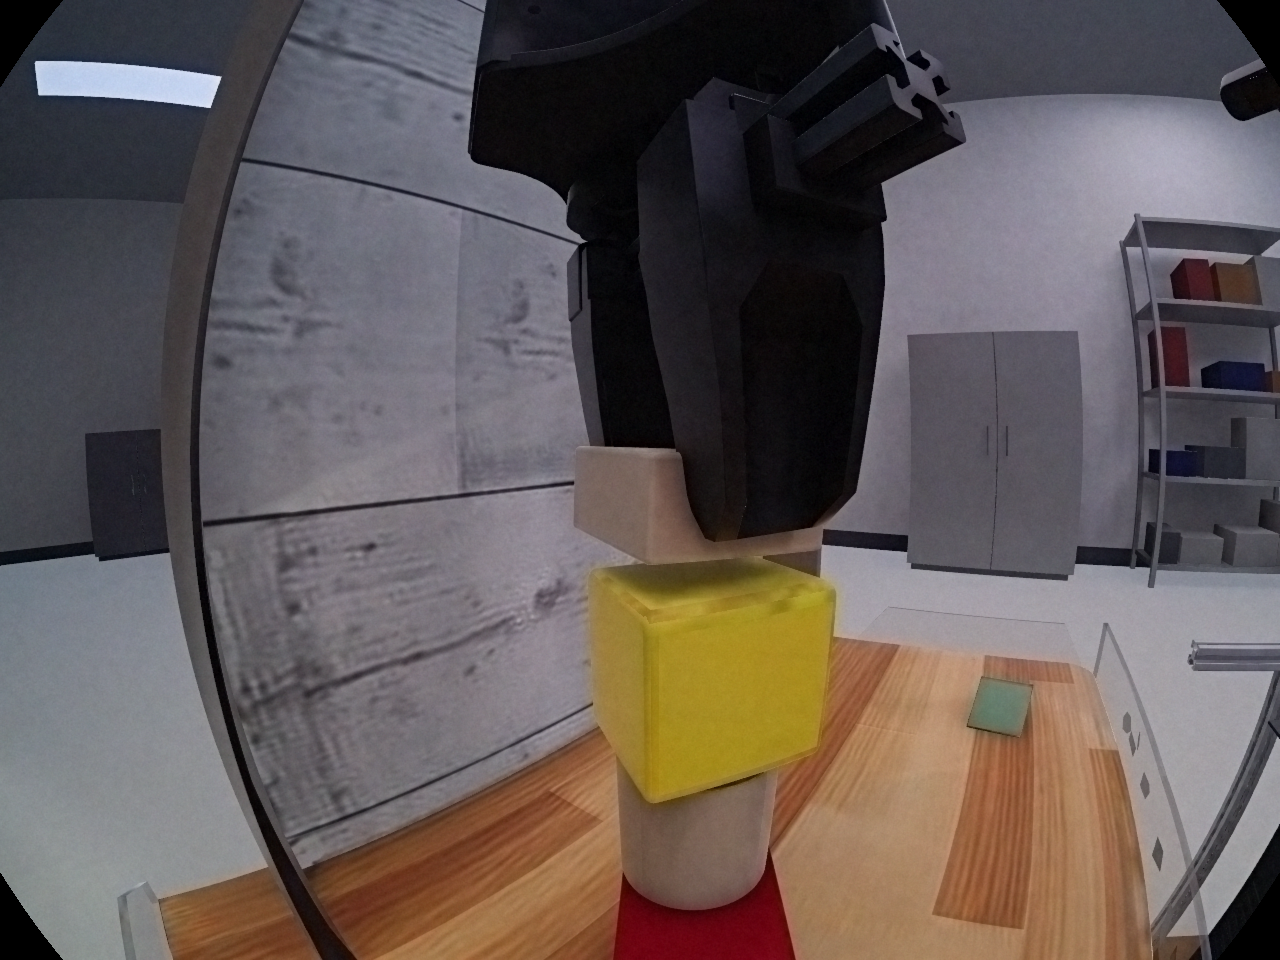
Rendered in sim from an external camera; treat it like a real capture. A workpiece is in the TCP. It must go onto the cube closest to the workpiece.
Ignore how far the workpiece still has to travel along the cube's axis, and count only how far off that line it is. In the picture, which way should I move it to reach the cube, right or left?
right

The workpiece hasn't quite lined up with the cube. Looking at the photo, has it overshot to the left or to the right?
It has overshot to the left.

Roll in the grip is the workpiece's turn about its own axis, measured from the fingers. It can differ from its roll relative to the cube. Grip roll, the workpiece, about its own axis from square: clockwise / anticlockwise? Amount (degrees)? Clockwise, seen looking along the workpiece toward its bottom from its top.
anticlockwise, 6 degrees

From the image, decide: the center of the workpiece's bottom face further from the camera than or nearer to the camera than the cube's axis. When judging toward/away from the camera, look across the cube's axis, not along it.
further

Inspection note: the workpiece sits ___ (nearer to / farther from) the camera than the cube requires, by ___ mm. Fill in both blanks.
Farther from, 4.1 mm

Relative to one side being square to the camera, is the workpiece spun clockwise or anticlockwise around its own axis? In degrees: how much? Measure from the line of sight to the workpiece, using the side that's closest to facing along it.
anticlockwise, 31 degrees

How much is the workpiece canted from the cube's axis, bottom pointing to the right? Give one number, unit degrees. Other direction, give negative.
-3

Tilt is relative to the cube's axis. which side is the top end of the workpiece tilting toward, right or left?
right

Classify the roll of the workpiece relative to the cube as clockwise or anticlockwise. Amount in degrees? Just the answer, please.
anticlockwise, 5 degrees

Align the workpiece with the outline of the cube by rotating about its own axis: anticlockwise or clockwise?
clockwise

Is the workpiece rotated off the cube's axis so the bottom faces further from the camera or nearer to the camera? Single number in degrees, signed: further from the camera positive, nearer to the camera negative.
-1

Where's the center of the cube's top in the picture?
(705, 573)

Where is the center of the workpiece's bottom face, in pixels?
(690, 540)

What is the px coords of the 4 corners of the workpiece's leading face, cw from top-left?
(571, 528), (716, 523), (823, 551), (646, 567)

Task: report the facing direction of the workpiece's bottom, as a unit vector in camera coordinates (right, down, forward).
[-0.04, 1.00, 0.06]

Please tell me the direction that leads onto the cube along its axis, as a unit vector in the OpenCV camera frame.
[0.02, 1.00, 0.08]

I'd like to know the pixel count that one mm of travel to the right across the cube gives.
6.6

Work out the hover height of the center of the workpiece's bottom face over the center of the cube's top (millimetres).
4.4 mm

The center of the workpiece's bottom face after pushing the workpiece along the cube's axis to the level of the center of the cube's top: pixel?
(690, 567)
